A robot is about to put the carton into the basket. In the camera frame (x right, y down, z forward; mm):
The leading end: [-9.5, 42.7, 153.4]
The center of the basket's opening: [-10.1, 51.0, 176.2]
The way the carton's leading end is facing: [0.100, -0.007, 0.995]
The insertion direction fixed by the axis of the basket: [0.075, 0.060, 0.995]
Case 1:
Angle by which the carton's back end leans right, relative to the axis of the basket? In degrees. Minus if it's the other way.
-1

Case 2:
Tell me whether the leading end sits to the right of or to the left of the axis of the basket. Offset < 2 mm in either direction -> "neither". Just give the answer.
right

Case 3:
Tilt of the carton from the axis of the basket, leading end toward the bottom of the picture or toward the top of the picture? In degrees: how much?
4 deg up

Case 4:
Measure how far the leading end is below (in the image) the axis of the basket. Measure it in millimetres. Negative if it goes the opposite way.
-7
